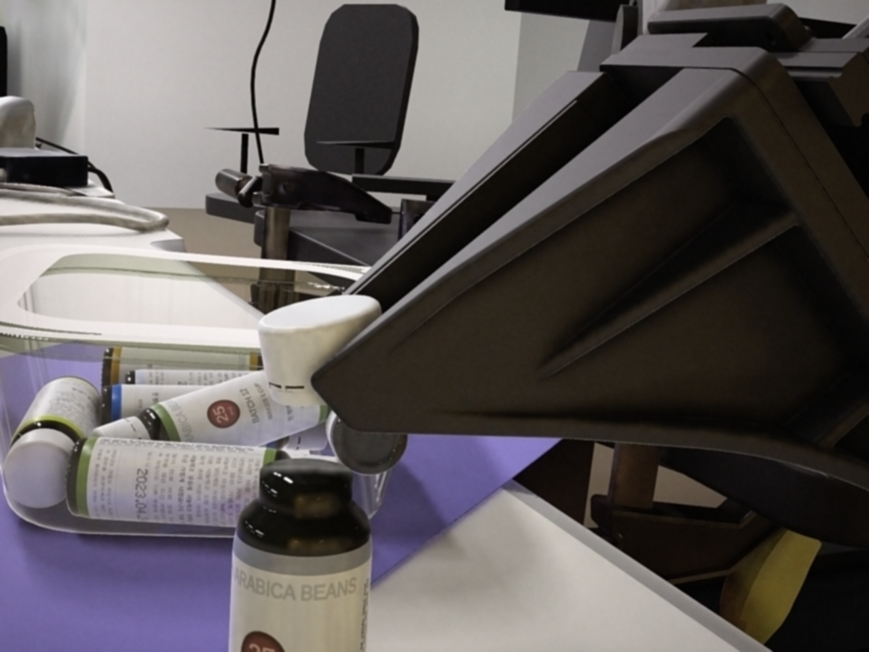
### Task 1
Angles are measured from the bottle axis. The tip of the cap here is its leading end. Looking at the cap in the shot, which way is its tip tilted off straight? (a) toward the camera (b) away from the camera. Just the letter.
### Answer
b
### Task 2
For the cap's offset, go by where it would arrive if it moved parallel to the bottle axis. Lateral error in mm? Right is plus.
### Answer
3.4 mm
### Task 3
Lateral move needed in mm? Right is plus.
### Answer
-3.4 mm
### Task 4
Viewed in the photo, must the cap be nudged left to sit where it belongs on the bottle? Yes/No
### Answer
Yes
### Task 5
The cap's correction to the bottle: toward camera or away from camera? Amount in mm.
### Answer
Toward camera, 3.7 mm.
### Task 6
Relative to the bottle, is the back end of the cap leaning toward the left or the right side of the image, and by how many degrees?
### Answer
Toward the left side, 13 degrees
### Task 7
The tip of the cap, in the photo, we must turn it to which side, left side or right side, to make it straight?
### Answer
left
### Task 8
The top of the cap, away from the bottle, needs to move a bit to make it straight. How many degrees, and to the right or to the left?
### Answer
13° to the right
